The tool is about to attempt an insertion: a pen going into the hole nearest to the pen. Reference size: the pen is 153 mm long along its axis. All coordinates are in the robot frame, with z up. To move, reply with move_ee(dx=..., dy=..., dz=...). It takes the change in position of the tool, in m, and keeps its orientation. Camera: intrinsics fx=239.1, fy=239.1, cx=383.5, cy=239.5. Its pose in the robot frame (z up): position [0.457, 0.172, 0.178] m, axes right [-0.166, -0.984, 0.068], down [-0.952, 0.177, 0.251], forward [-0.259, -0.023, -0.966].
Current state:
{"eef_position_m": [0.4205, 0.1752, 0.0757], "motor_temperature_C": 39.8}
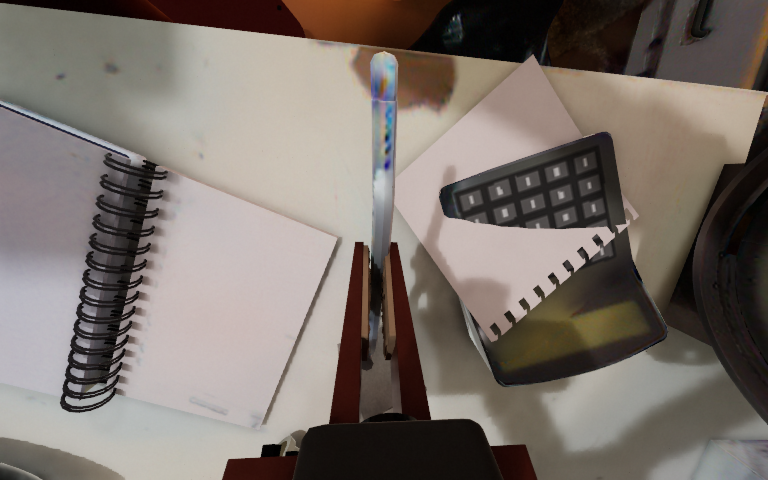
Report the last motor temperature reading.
39.8 C

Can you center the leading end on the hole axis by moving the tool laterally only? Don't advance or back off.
move_ee(dx=0.0018, dy=0.0017, dz=-0.0036)
